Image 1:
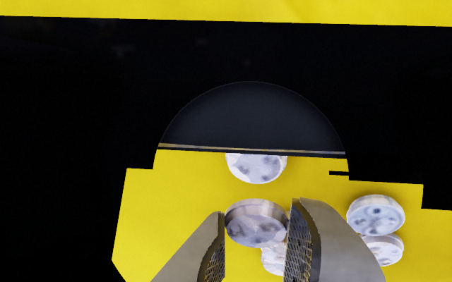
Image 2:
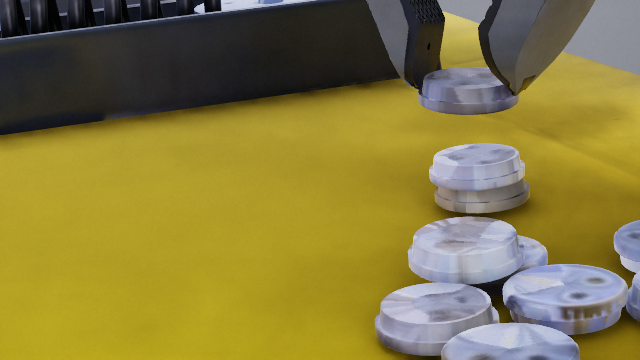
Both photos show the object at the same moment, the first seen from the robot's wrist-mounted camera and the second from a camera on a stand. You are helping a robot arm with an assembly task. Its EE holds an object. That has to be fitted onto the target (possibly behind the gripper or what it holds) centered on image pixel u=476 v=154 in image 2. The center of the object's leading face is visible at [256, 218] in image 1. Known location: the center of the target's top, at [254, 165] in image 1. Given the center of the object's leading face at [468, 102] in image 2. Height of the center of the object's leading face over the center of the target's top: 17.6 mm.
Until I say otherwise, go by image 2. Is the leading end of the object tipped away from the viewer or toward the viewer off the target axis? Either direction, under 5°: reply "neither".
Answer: neither
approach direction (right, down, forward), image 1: [0.15, -0.66, 0.74]
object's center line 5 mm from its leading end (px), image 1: [256, 228]
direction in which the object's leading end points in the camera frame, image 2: [0.04, 0.95, 0.32]
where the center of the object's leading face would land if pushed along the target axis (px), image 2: [471, 167]
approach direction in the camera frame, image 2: [0.08, 0.96, 0.28]
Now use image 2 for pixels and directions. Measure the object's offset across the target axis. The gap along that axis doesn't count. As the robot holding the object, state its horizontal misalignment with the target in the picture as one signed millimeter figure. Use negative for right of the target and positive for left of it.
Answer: +1.3 mm
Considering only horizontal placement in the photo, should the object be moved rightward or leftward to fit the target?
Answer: It should be moved rightward.
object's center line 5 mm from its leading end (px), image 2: [468, 83]
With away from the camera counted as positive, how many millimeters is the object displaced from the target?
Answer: -12.2 mm
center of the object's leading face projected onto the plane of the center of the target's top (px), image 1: [260, 185]
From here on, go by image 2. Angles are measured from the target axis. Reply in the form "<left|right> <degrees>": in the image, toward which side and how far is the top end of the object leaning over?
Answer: right 3
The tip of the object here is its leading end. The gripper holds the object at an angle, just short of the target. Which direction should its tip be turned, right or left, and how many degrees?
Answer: Right, 3 degrees
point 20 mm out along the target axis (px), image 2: [472, 82]
